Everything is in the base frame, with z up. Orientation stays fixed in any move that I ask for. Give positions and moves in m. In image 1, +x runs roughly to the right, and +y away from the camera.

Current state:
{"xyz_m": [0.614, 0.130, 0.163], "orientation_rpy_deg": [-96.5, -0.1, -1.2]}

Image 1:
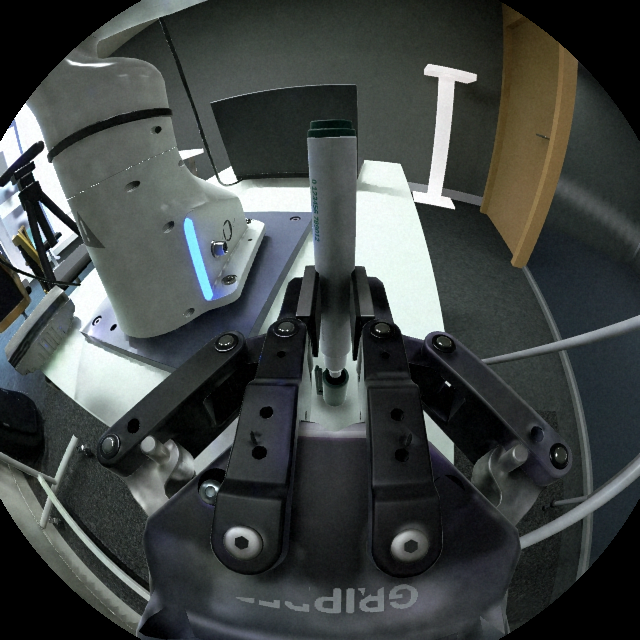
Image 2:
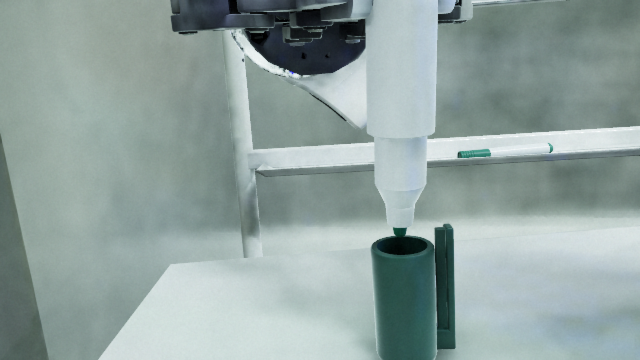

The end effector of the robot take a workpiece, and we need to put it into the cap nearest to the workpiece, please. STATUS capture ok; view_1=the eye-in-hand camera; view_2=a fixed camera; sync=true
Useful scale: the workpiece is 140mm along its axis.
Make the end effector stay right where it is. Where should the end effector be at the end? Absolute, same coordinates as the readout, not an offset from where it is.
[0.614, 0.130, 0.163]
